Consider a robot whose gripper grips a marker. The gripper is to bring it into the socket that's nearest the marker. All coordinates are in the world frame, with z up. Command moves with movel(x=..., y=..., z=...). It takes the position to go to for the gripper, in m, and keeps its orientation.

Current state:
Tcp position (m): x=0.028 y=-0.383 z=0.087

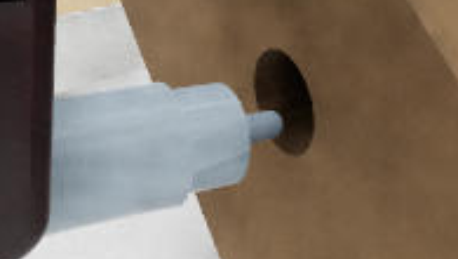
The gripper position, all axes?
x=0.028 y=-0.383 z=0.087
